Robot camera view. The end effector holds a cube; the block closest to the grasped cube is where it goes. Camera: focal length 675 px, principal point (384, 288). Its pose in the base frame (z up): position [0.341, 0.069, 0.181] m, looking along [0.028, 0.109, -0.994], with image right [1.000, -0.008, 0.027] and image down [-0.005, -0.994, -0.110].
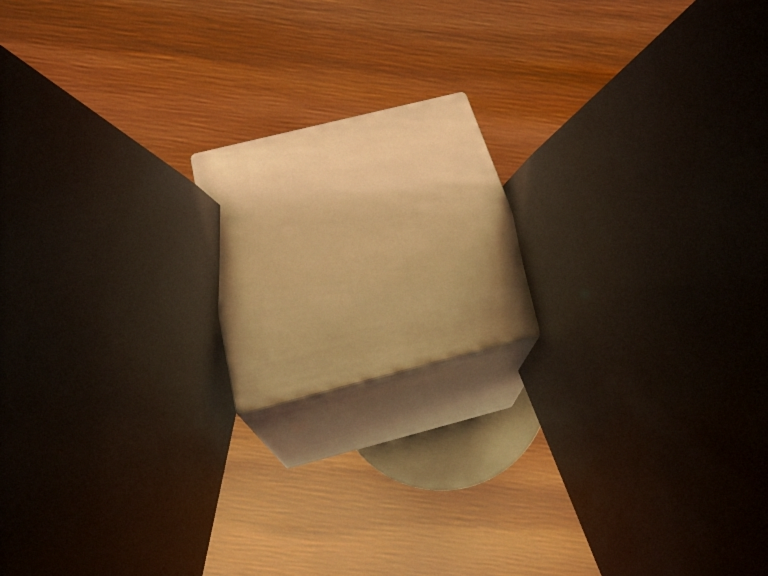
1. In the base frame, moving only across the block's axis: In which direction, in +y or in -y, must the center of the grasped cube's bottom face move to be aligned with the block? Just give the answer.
-y
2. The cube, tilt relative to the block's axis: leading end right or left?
Right
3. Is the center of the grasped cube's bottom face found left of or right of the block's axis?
Left
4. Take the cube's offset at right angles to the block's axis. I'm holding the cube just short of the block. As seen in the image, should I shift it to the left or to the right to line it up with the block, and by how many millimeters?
To the right, 9.9 mm
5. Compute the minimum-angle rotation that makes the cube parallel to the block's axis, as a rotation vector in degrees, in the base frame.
[18, 2, 0]
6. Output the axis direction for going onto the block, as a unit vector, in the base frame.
[0.00, 0.00, -1.00]
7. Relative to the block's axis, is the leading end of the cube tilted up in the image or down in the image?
Down
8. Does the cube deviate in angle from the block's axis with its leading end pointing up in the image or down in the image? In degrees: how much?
Down, 18°
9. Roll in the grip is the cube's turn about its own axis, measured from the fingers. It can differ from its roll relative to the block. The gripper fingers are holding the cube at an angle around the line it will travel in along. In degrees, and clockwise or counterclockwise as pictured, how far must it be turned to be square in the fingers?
10 degrees, clockwise
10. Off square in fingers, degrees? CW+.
-10°
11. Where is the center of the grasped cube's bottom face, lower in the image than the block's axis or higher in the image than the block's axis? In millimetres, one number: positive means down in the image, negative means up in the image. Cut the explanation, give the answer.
-5.8
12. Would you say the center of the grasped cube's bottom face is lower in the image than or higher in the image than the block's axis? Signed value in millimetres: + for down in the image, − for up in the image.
-5.8
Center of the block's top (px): (442, 378)
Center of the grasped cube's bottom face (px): (373, 335)
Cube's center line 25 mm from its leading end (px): (366, 252)
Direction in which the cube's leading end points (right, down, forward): [0.02, 0.40, 0.91]
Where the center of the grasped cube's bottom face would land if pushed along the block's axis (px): (372, 337)
